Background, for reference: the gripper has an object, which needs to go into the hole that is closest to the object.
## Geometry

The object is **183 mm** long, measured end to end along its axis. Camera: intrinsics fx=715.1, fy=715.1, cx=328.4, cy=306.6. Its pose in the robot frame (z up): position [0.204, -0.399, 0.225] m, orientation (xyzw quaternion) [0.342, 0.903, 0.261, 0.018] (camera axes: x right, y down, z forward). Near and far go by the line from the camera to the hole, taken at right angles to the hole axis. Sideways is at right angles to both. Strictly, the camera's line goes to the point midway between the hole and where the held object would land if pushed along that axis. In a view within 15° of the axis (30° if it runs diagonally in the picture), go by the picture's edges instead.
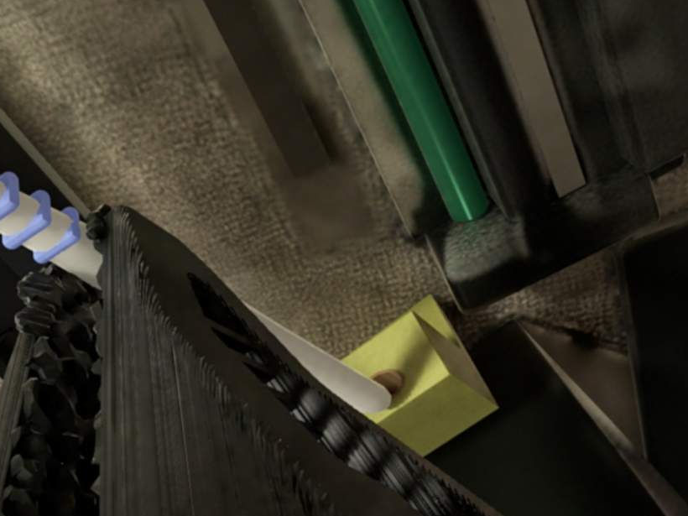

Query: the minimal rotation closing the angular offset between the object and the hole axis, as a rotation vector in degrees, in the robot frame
[-1, 0, 0]
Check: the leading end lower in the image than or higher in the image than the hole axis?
Lower
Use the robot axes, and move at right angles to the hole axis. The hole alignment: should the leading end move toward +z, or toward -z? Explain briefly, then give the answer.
Move toward the bottom of the picture ≈ -4.4 mm, along [0.87, 0.24, 0.43]
Move away from the viewer ≈ 3.9 mm, along [0.50, -0.43, -0.76]
z: -4.4 × 0.43 + 3.9 × -0.76 = -4.9 mm
Answer: -z
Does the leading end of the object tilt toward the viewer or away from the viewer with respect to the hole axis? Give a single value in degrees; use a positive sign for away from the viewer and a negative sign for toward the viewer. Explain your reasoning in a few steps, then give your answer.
If it were straight, the object would be seen about 27° from end-on
It's seen about 28° from end-on
Its back end leans 28 - 27 = 1° away from the viewer, so its leading end points toward the viewer
Answer: -1
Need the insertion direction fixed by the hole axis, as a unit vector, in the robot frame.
[0.00, 0.87, -0.49]
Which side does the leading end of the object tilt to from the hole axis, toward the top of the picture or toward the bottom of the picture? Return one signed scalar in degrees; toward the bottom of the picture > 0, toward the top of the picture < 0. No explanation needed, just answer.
+1
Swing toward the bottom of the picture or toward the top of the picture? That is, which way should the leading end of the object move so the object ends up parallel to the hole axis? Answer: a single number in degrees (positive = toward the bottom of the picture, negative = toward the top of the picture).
-1
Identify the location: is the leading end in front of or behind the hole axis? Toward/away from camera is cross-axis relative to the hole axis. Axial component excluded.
In front
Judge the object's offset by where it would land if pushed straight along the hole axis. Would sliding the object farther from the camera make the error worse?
No
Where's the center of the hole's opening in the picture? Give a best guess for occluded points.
(382, 386)
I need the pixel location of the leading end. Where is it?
(383, 405)
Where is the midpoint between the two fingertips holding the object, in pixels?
(111, 252)
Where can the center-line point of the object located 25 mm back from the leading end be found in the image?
(337, 382)
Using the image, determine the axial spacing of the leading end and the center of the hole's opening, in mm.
2.6 mm
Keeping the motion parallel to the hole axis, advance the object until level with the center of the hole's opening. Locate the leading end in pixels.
(387, 407)
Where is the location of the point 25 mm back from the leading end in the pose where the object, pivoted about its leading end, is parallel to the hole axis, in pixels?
(338, 384)
